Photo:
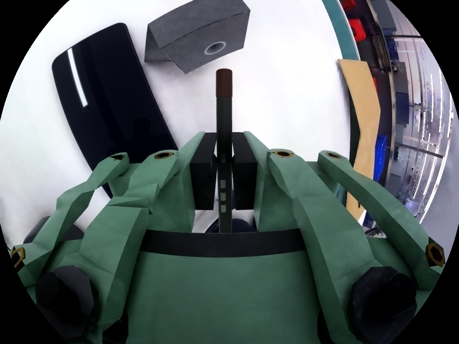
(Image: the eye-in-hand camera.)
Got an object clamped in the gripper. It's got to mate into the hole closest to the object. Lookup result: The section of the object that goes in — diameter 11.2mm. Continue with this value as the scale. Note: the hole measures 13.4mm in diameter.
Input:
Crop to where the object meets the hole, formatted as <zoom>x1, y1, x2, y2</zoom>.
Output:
<zoom>190, 30, 290, 130</zoom>
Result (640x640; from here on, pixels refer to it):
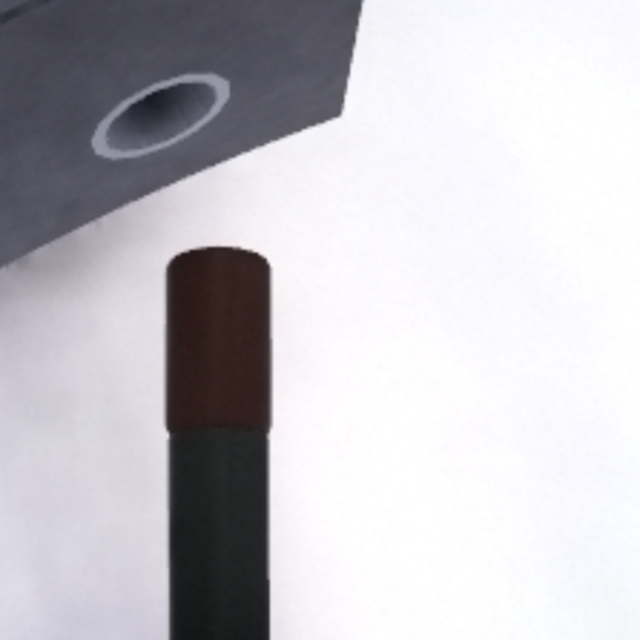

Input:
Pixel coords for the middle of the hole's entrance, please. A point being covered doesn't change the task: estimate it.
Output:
(161, 117)

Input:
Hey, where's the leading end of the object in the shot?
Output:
(218, 259)

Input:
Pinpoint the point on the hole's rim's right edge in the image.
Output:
(217, 90)

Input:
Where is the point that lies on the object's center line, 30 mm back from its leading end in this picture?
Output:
(219, 530)

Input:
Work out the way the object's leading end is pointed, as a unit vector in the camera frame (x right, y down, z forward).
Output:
[0.00, -0.96, -0.28]

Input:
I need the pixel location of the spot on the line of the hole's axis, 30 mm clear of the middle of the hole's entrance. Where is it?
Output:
(284, 337)

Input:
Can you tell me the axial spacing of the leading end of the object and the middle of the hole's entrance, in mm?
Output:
19.0 mm

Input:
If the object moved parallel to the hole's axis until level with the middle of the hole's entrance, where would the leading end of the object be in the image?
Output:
(142, 124)

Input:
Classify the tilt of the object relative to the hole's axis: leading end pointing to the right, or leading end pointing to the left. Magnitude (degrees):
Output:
Right, 25°

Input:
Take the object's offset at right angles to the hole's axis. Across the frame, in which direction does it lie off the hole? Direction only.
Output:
left

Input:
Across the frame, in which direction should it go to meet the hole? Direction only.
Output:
right

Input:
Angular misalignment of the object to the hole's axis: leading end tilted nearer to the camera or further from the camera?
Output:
Further

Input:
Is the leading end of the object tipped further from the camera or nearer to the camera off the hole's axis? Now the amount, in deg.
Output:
Further, 5°

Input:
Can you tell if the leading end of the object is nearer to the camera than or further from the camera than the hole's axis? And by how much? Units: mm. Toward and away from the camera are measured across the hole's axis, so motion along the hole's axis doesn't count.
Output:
Nearer, 0.6 mm
